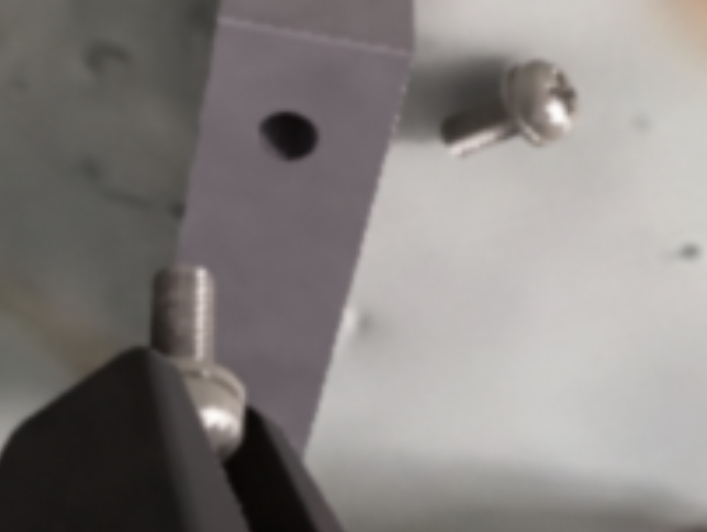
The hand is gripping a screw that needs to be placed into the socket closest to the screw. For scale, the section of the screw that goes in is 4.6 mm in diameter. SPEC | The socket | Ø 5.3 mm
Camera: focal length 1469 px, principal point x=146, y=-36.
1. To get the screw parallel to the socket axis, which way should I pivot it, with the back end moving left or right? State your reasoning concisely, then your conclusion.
Leading end at x=183, y=280
10 mm back along its center line: x=180, y=394
If it were straight, that would be at x=165, y=381
The difference has a component of 15.7 px right
At about 14.37 px/mm, that's 15.7 / 14.37 = 1.1 mm
Its back end leans asin(1.1 / 10) = 6° that way, so its leading end points left
=> left
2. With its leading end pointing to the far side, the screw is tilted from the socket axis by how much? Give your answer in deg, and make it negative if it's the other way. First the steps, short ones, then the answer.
If it were straight, the screw would be seen about 44° from end-on
It's seen about 51° from end-on
Its back end leans 51 - 44 = 7° to the far side, so its leading end points to the near side
=> -7
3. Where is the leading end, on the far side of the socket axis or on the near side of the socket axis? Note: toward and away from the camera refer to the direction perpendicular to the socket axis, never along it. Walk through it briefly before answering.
Leading end at x=183, y=280, socket at x=287, y=136
Gap along the axis ≈ 20.5 mm
Pushed straight in, it lands at x=211, y=113
Its miss has a component of 12.3 px to the near side
Scale that way ≈ 9.07 px/mm
Offset = 12.3 / 9.07 = 1.4 mm
=> near side
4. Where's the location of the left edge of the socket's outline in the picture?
x=256, y=132
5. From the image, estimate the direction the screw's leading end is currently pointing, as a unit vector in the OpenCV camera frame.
[0.04, -0.63, 0.77]
